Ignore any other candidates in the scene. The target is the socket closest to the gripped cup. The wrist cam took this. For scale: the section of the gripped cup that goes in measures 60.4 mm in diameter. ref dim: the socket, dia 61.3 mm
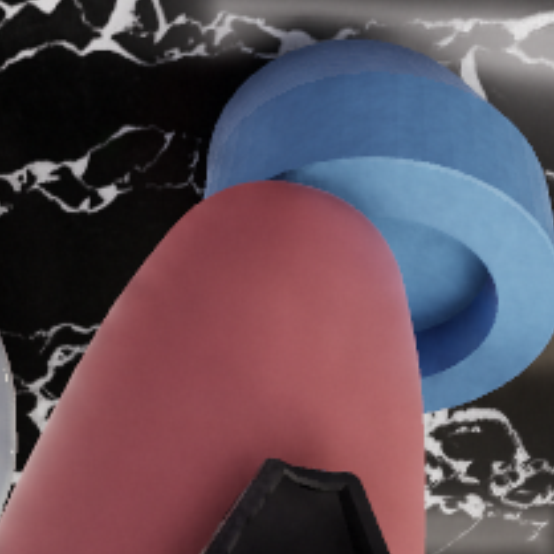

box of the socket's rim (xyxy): [251, 217, 497, 383]
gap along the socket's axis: 2 mm
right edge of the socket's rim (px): (496, 317)
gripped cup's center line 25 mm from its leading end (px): (266, 341)
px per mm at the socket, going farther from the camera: 2.7
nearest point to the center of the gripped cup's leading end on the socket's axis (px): (374, 314)
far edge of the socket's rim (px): (364, 383)
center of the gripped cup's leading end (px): (286, 262)
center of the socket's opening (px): (374, 308)
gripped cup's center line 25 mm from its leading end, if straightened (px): (276, 344)
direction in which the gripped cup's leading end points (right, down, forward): [0.18, -0.70, 0.69]

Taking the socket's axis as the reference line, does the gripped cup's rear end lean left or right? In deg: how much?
5 degrees left

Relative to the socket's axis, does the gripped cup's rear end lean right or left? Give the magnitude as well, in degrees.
5 degrees left

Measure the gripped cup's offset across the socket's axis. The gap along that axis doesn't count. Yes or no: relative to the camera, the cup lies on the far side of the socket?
No
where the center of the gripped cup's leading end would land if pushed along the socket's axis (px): (286, 256)
